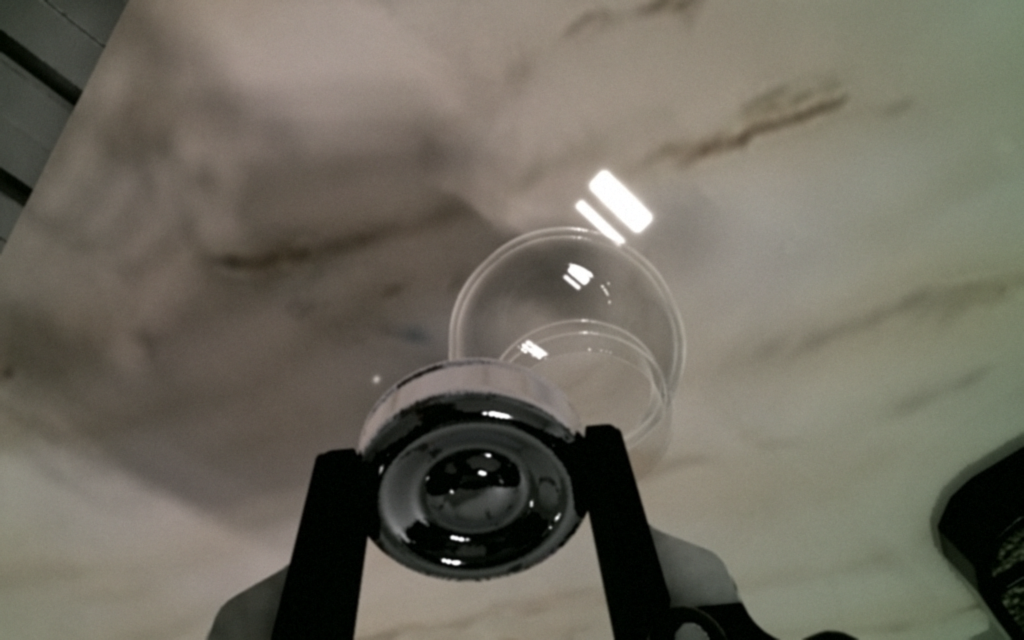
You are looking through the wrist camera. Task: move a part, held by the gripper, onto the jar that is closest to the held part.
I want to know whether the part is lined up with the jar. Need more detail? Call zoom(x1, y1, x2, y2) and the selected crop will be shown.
zoom(200, 40, 800, 640)
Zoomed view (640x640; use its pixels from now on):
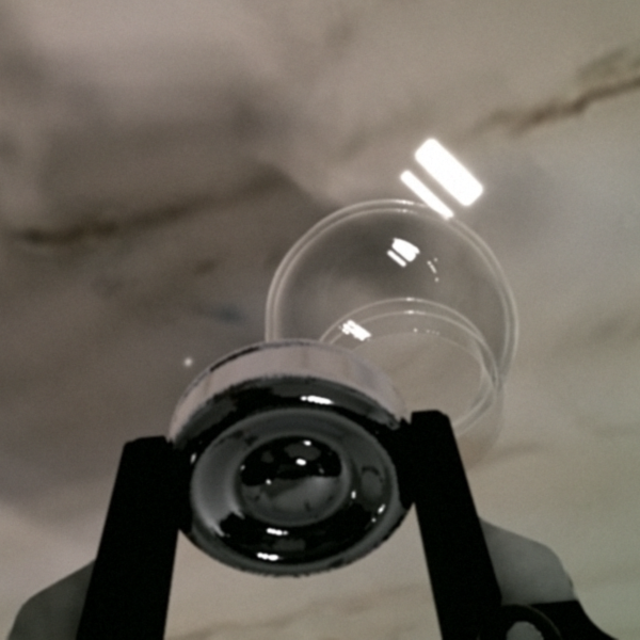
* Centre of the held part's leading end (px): (292, 443)
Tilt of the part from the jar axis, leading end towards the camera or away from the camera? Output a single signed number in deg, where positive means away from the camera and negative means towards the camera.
-1
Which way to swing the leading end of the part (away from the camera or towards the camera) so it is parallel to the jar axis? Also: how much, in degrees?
Away, 1°
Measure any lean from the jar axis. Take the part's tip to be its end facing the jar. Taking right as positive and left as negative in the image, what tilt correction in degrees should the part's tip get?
4°
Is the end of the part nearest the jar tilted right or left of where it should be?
left
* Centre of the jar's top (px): (406, 416)
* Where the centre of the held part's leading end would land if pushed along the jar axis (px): (295, 416)
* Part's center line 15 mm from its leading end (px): (293, 492)
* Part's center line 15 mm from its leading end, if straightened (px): (287, 492)
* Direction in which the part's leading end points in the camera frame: [-0.08, -0.41, 0.91]
